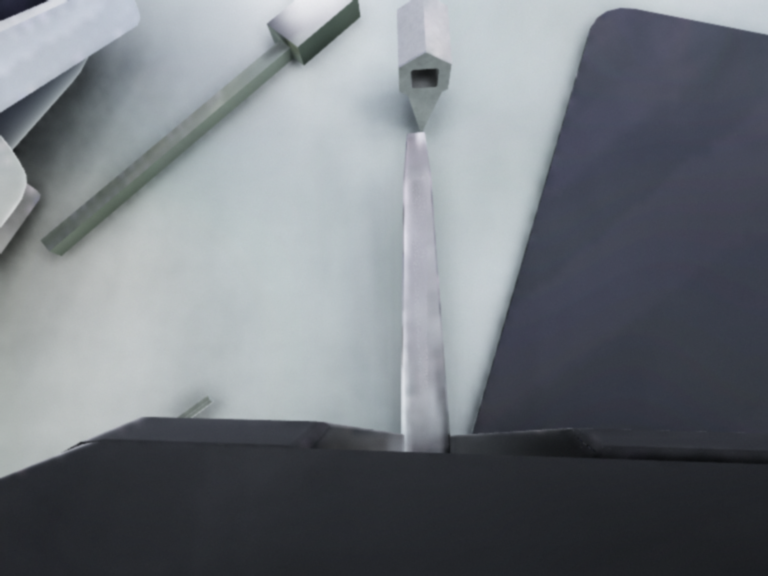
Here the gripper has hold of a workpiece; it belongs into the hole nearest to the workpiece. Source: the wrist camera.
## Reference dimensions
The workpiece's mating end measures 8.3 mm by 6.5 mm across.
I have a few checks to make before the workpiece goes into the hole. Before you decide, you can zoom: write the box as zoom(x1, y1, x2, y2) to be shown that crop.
zoom(330, 20, 540, 230)
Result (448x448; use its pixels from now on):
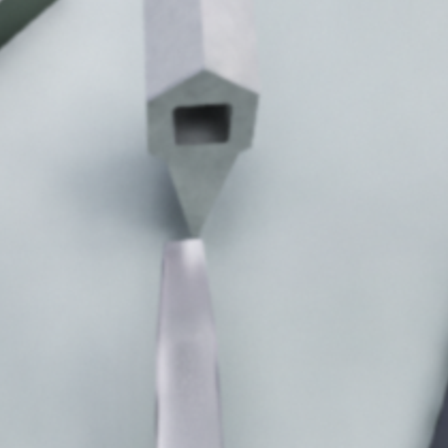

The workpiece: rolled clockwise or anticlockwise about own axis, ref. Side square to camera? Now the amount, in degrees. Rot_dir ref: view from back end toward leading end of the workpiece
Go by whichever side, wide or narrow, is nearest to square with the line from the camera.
Anticlockwise, 1°

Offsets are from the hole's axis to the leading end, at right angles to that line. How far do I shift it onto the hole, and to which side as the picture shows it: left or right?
3.6 mm to the right

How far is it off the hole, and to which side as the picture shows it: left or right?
3.6 mm to the left

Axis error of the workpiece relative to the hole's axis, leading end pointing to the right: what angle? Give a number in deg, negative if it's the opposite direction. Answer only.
0
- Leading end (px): (183, 250)
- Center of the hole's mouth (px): (201, 125)
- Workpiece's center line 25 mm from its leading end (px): (188, 404)
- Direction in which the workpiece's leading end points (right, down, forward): [-0.01, -0.98, 0.21]
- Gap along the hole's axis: 22.8 mm
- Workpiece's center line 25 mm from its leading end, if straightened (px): (189, 400)
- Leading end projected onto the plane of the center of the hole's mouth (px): (178, 127)
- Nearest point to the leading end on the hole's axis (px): (207, 248)
